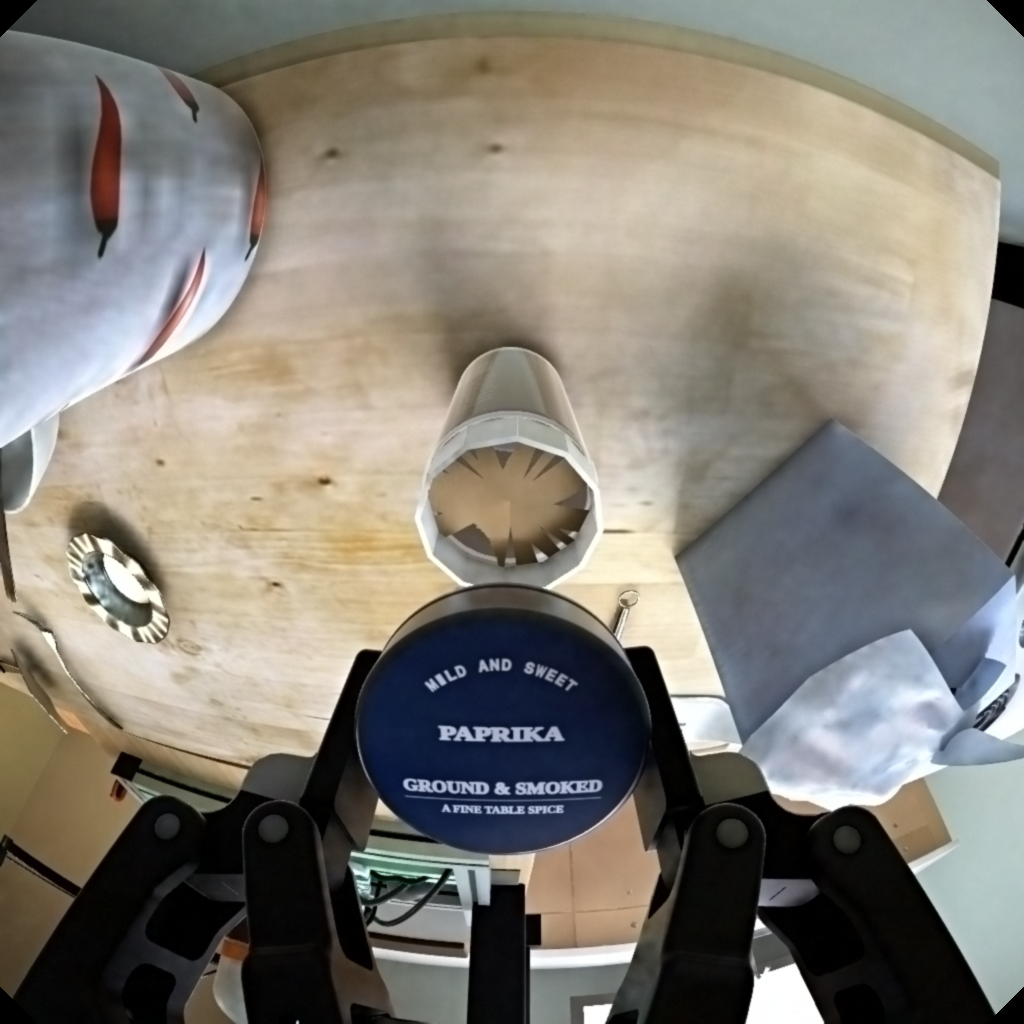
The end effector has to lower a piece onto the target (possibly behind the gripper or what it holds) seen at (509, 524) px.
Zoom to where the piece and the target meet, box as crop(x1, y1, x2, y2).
crop(240, 360, 860, 980)
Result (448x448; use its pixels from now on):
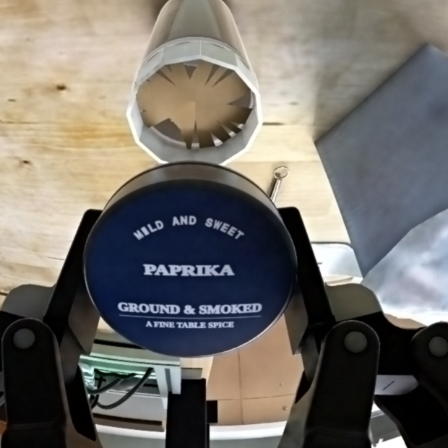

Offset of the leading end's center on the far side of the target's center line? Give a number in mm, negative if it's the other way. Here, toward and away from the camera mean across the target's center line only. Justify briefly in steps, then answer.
Leading end at (190, 252), target at (194, 119)
Gap along the axis ≈ 41.4 mm
Pushed straight on, it lands at (193, 157)
Its miss has a component of 37.9 px to the far side
Scale that way ≈ 2.35 px/mm
Offset = 37.9 / 2.35 = 16.1 mm
Final answer: 16.1

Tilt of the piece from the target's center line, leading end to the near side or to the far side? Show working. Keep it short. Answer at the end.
If it were straight, the piece would be seen about 55° from end-on
It's seen about 28° from end-on
Its tail end leans 55 - 28 = 27° to the near side, so its leading end points to the far side
Final answer: Far side

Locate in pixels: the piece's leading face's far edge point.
(188, 325)

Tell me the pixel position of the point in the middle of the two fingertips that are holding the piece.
(191, 225)

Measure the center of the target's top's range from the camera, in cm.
11.5 cm

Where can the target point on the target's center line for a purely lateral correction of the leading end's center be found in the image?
(192, 213)

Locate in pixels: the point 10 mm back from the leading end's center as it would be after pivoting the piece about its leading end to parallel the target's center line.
(189, 284)
